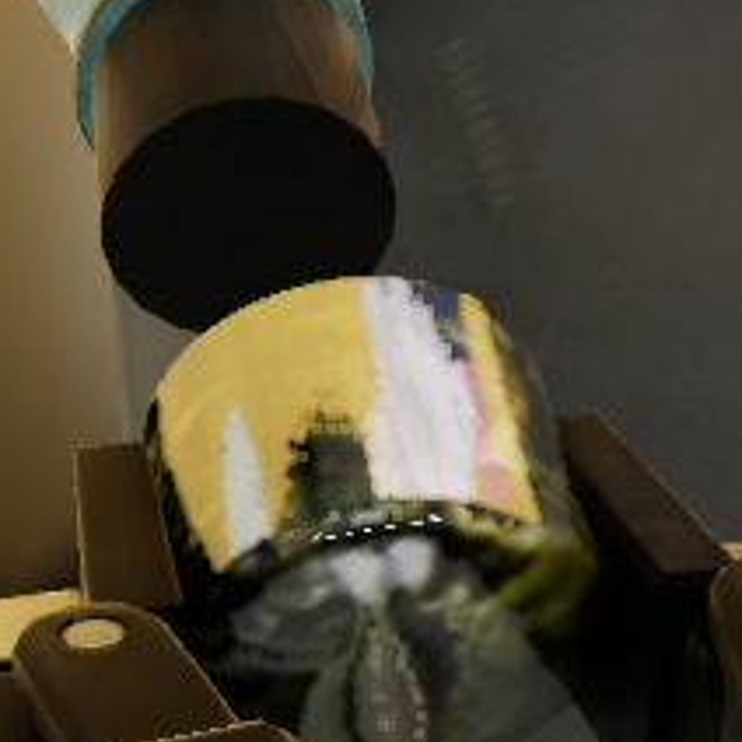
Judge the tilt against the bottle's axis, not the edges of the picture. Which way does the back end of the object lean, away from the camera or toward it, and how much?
Away from the camera, 2.3 degrees.

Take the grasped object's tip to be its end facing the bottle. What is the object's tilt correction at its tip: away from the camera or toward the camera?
The tip needs 2.3° away from the camera.

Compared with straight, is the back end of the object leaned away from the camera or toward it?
Away from the camera

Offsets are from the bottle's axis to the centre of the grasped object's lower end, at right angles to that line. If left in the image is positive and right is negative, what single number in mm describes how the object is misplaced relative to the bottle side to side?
-5 mm

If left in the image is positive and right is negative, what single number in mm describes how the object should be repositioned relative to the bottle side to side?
+5 mm
